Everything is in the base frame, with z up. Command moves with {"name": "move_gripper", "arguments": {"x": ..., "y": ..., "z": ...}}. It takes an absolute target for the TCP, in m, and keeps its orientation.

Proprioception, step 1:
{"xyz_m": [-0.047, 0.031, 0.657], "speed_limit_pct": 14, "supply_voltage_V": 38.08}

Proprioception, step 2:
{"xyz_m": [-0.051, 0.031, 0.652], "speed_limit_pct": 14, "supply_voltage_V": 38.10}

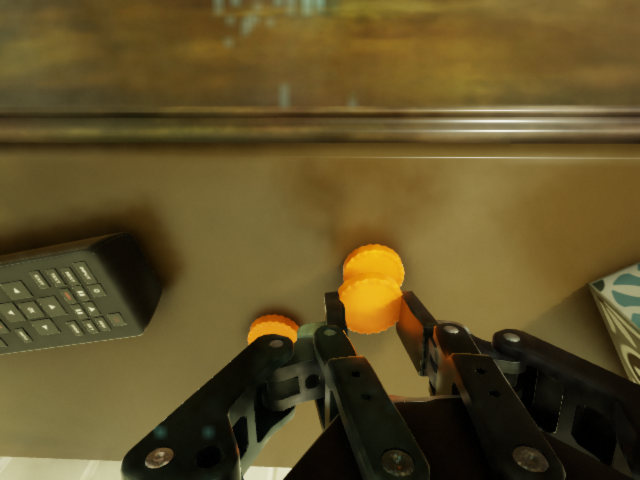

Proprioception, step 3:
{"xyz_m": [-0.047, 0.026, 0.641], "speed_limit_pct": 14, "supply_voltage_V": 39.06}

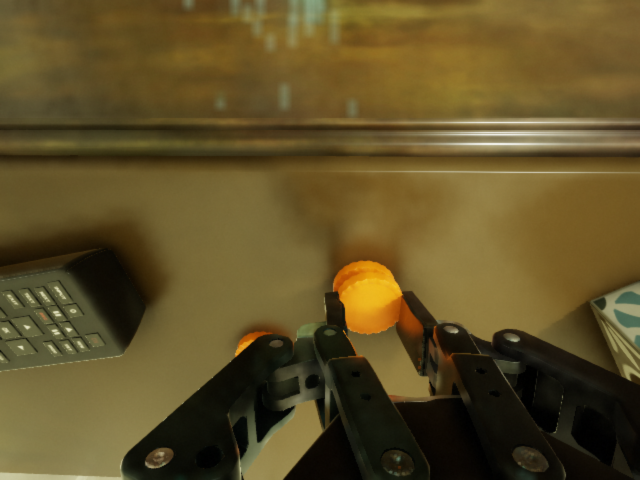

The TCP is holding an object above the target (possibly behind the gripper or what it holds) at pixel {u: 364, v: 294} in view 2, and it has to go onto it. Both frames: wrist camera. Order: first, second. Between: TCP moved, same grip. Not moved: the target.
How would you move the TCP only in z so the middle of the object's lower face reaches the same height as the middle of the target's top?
{"name": "move_gripper", "arguments": {"x": -0.047, "y": 0.026, "z": 0.634}}
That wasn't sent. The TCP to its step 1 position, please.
{"name": "move_gripper", "arguments": {"x": -0.047, "y": 0.031, "z": 0.657}}
